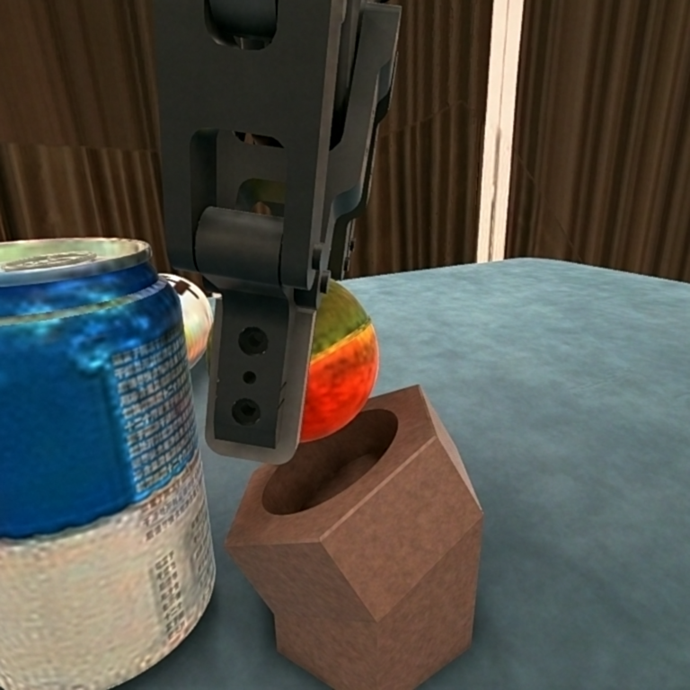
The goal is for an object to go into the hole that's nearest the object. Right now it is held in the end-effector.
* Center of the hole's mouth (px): [329, 456]
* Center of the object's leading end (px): [332, 429]
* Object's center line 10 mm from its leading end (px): [316, 399]
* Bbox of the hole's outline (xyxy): [261, 408, 398, 515]
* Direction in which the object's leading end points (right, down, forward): [0.44, 0.88, 0.15]
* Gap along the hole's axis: 0.5 cm
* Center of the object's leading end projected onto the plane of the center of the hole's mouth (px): [341, 442]
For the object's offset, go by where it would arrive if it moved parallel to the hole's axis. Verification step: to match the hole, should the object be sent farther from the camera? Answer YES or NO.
NO
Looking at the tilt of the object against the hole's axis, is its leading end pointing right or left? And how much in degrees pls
Left, 5°
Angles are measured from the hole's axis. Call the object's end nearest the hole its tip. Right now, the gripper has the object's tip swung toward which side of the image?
Left
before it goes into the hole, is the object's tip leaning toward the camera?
yes
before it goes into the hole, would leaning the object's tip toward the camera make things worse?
yes
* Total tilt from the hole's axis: 6°
